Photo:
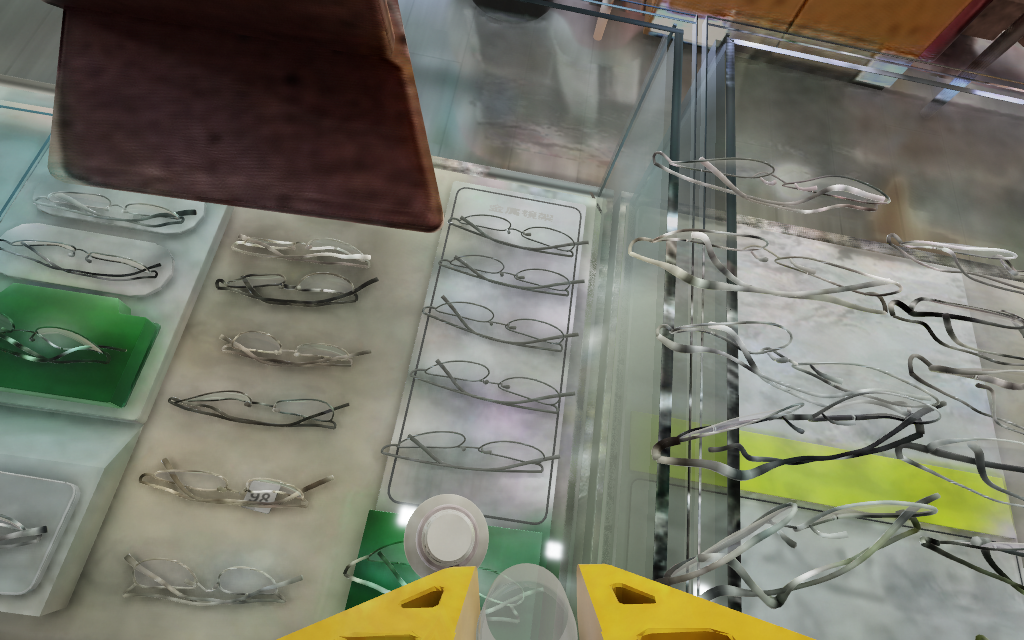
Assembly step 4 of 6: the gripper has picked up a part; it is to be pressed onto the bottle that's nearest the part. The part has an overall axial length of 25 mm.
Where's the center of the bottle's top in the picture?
(449, 536)

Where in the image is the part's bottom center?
(526, 608)

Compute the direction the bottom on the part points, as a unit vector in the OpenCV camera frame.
[0.03, 0.33, 0.94]

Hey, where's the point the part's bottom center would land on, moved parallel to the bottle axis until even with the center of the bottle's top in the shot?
(508, 594)

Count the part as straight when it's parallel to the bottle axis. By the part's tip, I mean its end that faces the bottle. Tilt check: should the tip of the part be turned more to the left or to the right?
left

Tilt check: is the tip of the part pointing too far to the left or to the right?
right

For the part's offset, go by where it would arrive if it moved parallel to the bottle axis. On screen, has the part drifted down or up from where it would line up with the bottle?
Down

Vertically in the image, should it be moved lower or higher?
Higher

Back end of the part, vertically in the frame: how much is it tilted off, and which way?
3°, down
